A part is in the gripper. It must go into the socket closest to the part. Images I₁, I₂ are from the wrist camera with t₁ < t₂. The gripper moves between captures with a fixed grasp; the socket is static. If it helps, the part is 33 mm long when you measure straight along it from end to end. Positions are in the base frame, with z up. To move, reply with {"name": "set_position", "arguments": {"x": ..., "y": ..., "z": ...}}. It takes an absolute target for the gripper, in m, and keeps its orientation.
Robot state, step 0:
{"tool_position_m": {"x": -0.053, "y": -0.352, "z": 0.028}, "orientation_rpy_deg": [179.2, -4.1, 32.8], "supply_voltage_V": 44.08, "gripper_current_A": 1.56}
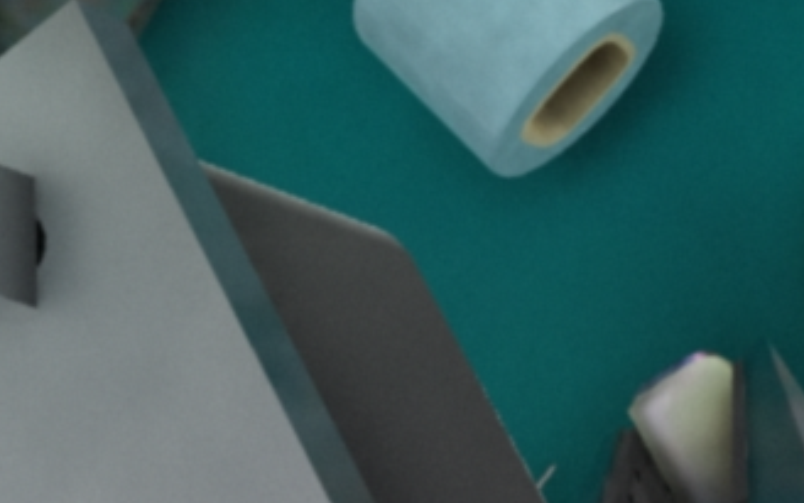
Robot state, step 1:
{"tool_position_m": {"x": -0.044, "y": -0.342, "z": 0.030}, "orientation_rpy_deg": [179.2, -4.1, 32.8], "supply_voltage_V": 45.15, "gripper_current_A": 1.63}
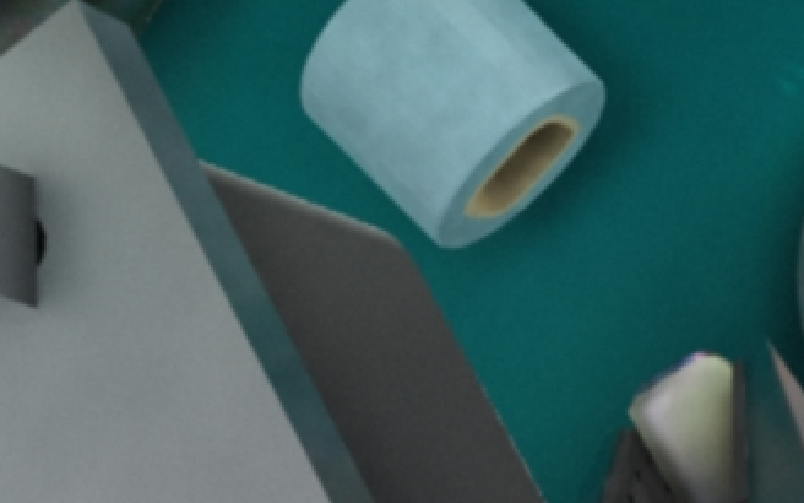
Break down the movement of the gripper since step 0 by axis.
{"x": 0.009, "y": 0.010, "z": 0.002}
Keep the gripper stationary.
{"name": "set_position", "arguments": {"x": -0.044, "y": -0.342, "z": 0.030}}
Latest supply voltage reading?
45.15 V
